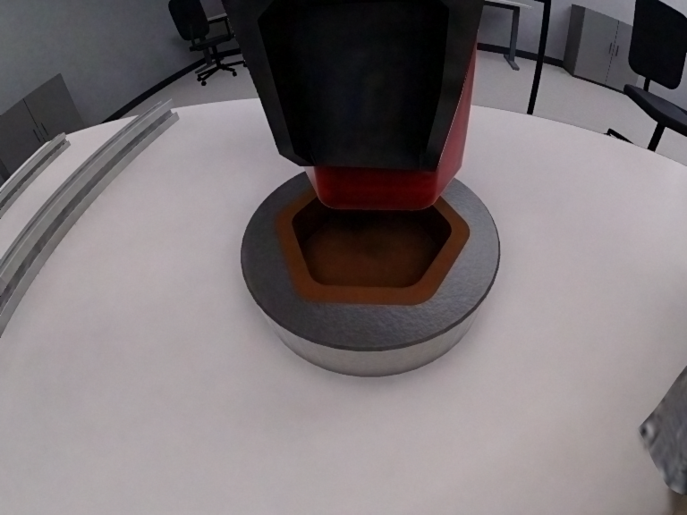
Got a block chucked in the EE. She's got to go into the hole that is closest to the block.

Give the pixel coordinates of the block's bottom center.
[378, 163]
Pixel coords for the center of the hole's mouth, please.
[369, 224]
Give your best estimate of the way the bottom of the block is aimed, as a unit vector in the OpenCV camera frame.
[0.09, 0.63, 0.77]
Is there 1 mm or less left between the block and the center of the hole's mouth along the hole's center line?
No
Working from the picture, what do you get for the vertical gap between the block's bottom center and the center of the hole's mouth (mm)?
13.6 mm
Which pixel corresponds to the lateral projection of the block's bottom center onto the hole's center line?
[366, 184]
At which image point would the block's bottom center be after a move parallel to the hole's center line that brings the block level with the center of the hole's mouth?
[379, 202]
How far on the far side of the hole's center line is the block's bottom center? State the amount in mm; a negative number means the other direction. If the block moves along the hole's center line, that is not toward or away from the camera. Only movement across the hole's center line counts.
+9.1
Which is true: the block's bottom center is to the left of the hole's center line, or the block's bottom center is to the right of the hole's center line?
Right
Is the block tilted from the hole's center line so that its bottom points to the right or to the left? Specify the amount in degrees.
0°
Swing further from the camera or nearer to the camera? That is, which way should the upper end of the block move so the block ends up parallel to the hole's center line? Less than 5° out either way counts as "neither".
neither
